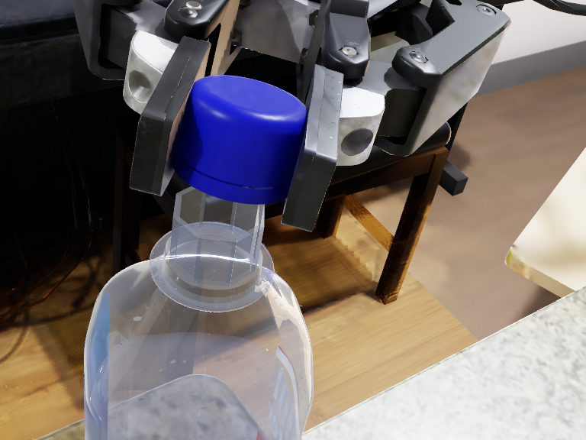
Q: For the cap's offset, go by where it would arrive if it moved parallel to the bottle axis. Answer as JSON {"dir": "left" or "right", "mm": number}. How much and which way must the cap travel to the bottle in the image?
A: {"dir": "left", "mm": 2}
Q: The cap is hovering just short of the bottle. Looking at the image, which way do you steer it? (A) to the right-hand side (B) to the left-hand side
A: B
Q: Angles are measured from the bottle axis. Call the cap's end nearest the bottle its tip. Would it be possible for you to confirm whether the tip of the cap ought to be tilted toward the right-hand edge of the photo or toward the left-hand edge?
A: It ought to be tilted toward the right-hand edge.
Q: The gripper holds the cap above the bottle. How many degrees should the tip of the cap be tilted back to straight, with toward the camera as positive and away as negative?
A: -14°
